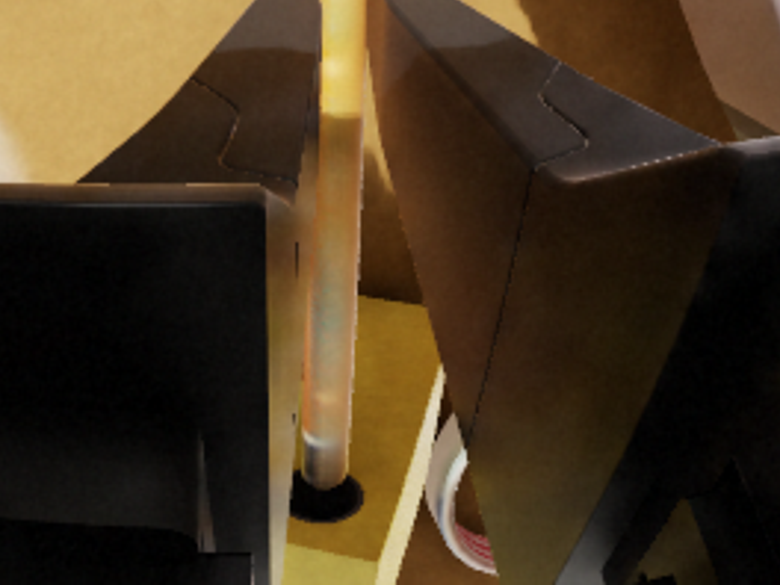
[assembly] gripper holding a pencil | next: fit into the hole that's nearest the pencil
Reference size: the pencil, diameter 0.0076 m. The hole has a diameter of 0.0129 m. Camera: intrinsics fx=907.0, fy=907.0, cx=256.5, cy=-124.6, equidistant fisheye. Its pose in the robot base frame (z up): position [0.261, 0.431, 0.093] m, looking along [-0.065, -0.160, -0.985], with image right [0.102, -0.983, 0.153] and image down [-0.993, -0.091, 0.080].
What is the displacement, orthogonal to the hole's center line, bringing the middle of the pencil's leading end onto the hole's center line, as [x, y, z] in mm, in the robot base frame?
[-0.1, 1.4, 3.2]

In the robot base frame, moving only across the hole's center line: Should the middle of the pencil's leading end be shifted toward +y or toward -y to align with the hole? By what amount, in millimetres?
+y, 1 mm

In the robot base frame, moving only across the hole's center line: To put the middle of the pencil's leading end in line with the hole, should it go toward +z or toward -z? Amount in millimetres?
+z, 3 mm

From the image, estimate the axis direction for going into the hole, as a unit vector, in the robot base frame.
[-1.00, -0.05, 0.00]

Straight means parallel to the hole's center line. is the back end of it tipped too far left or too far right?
left

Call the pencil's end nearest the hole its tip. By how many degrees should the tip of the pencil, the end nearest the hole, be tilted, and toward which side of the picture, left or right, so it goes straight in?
2.7° to the left

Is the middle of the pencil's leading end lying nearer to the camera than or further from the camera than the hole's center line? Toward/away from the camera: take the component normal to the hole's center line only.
further

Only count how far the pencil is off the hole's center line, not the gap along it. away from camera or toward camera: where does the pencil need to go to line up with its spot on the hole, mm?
toward camera, 3 mm

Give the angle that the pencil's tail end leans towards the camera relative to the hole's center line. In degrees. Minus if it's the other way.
+8.8

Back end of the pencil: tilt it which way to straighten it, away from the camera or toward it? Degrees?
Away from the camera, 8.8°

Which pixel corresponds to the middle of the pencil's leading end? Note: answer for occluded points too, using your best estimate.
[324, 477]

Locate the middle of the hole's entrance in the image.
[319, 494]

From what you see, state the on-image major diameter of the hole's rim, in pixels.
78 px

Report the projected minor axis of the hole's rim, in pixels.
50 px

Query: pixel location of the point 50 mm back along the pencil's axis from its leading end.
[331, 249]

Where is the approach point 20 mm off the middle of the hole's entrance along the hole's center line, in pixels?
[330, 404]

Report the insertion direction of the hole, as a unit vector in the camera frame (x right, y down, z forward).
[-0.05, 1.00, 0.07]

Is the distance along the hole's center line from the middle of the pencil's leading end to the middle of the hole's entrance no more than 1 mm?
yes

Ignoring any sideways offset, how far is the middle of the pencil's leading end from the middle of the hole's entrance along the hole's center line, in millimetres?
1 mm

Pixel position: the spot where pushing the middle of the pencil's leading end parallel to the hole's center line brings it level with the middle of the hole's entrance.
[323, 481]
